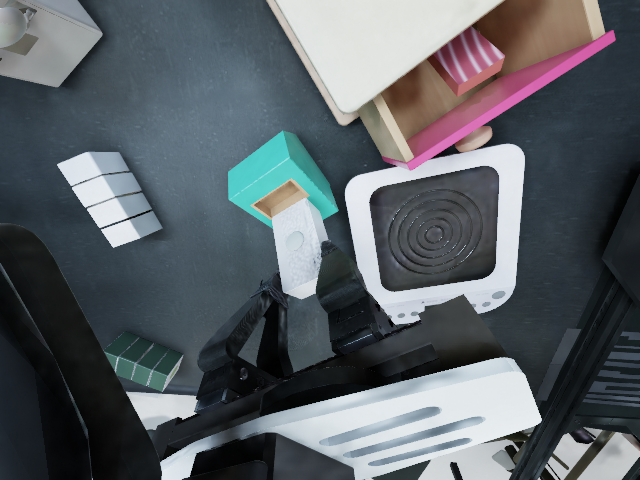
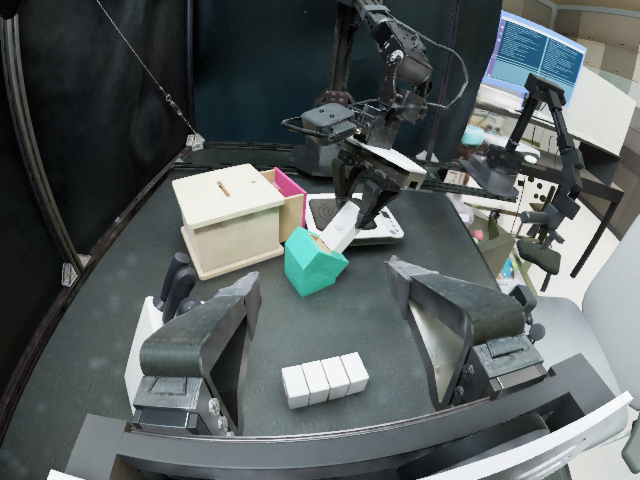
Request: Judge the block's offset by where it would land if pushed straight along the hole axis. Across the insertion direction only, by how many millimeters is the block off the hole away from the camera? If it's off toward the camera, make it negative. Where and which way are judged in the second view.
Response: +16.3 mm
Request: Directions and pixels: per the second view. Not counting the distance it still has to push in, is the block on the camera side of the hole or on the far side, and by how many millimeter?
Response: On the far side, 16.3 mm.
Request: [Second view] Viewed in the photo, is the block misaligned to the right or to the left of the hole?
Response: Right
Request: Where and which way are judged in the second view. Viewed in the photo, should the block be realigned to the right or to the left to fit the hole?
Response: Left
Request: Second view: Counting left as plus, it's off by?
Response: -11.6 mm
